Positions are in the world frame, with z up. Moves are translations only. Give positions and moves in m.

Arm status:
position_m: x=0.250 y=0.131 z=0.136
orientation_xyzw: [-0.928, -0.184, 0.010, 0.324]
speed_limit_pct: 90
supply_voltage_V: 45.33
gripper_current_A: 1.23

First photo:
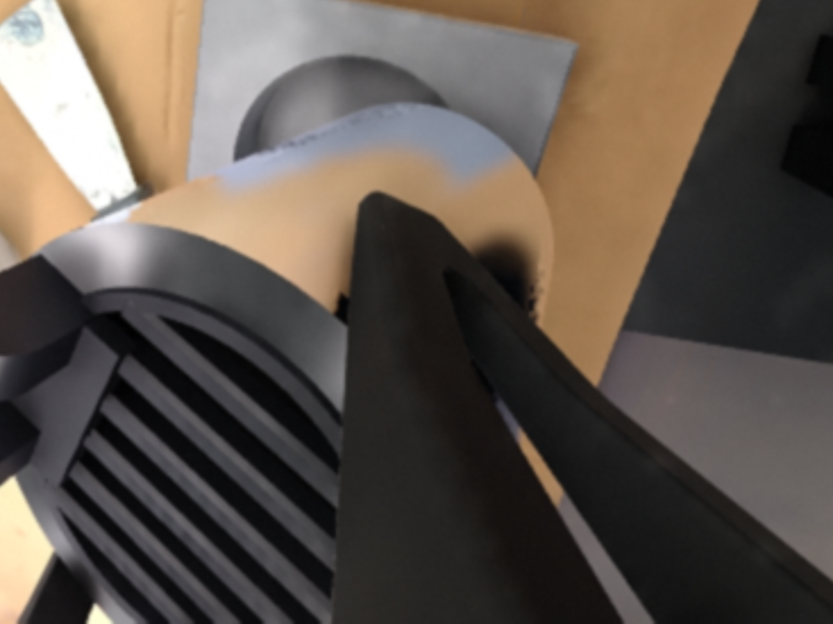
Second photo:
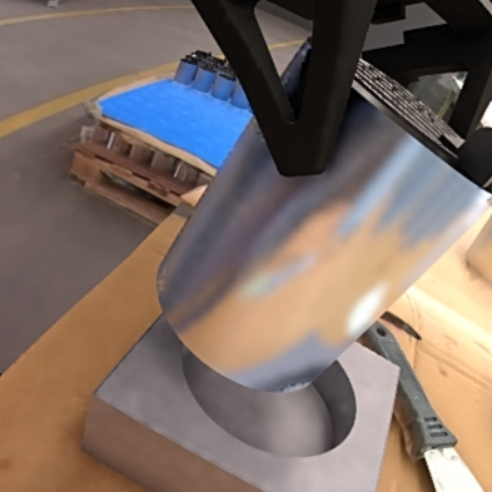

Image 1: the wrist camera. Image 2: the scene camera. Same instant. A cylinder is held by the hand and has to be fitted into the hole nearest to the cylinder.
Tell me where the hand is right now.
x=0.250 y=0.131 z=0.136

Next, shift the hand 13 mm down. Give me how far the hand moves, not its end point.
x=0.000 y=0.000 z=-0.013
